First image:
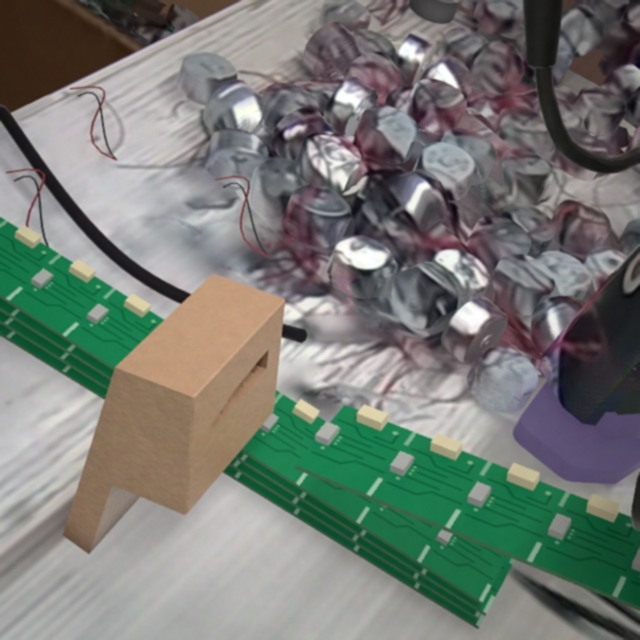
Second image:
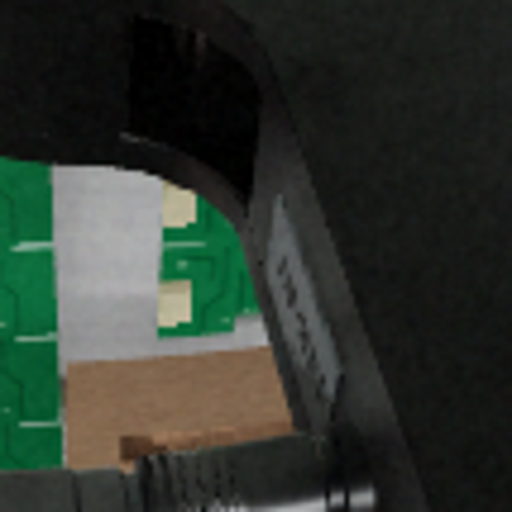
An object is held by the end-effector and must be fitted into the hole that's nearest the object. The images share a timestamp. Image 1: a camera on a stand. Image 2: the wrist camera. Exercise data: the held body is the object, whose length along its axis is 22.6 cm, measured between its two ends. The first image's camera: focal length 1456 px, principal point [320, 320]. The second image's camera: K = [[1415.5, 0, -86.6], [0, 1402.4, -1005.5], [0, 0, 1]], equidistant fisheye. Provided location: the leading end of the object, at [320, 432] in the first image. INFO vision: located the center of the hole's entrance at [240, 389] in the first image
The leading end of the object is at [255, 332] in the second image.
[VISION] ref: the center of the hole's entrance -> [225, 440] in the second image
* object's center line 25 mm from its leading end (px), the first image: [402, 465]
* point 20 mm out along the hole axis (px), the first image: [303, 413]
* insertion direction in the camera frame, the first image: [-0.90, -0.32, 0.30]
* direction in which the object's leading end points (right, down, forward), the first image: [-0.89, -0.32, 0.33]
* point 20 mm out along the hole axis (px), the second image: [228, 366]
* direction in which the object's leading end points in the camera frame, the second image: [0.03, 0.98, -0.20]
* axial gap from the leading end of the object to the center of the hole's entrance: 27.0 mm
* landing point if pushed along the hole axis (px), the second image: [250, 434]
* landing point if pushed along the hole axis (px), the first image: [233, 399]
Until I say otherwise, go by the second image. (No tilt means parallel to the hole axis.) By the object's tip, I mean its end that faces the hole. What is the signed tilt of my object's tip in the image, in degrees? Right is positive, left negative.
-2°
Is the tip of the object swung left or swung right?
It's swung left.
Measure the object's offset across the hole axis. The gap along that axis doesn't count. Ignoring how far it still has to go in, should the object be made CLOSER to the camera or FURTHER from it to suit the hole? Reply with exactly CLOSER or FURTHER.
CLOSER
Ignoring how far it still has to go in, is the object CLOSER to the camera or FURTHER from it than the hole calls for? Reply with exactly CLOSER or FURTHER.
FURTHER
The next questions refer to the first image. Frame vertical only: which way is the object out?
Toward the bottom
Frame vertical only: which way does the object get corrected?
Toward the top
